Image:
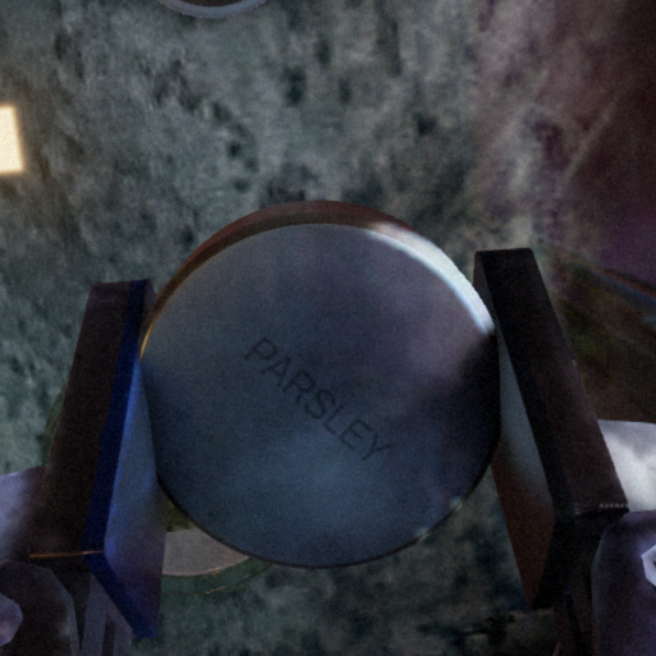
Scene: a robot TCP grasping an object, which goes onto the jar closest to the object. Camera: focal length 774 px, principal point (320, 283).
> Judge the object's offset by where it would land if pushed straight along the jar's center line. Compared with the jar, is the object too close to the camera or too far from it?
Too close

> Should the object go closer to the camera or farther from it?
Farther

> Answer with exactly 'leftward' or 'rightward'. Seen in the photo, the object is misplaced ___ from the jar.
rightward
